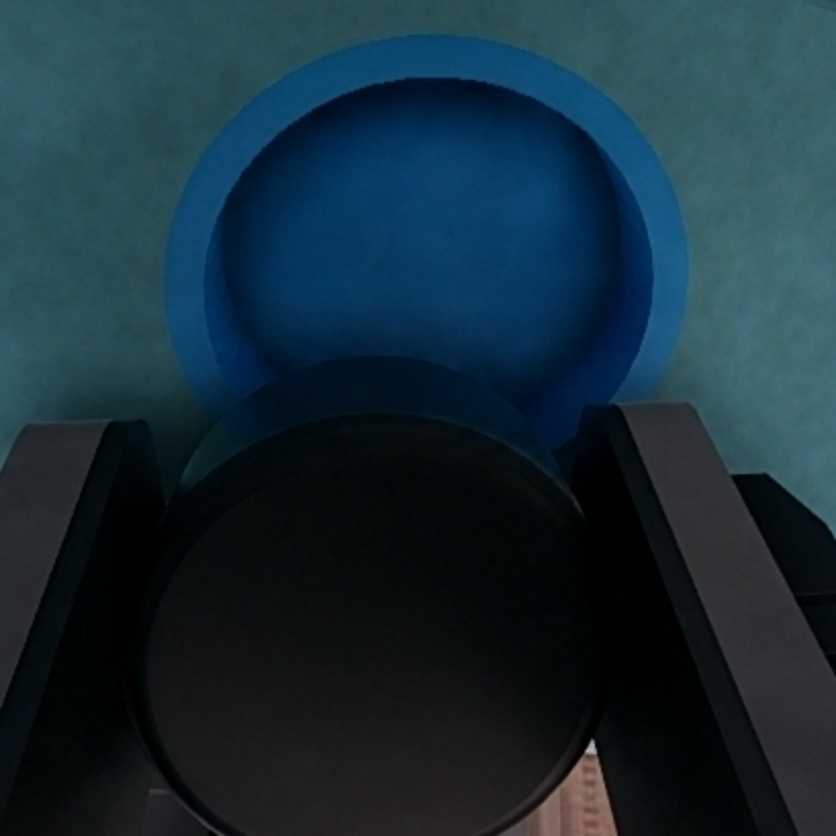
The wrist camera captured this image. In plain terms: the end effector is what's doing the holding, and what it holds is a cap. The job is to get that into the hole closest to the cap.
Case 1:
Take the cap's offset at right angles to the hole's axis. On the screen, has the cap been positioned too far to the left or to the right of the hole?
It has been positioned too far to the left.
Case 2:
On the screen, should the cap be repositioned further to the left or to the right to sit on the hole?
It should be repositioned further to the right.
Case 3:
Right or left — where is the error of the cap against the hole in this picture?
Left
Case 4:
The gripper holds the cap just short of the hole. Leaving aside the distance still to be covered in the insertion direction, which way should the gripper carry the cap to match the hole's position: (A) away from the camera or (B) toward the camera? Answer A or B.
B
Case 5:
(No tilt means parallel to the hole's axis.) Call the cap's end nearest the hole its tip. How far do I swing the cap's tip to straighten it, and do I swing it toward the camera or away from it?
15°, toward the camera
